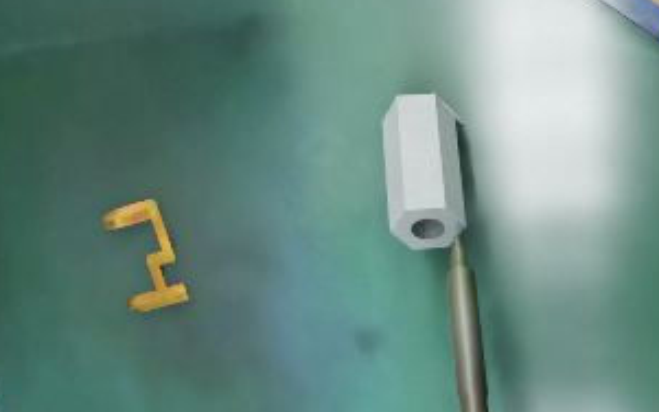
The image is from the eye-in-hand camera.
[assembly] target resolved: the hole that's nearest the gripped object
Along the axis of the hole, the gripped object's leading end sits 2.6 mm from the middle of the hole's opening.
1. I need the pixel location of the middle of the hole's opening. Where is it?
(428, 229)
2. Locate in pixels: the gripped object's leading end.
(456, 235)
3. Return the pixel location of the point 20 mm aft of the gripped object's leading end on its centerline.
(463, 302)
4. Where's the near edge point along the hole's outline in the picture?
(426, 218)
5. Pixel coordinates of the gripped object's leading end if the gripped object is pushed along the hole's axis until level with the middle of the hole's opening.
(455, 227)
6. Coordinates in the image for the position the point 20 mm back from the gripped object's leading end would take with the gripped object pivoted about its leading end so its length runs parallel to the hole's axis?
(462, 299)
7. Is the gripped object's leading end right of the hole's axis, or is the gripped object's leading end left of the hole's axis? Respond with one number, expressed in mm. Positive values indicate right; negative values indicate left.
7.7
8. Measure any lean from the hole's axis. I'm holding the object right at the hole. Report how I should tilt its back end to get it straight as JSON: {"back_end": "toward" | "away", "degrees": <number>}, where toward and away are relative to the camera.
{"back_end": "toward", "degrees": 5}
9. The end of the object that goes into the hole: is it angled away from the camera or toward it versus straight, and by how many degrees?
Toward the camera, 5°
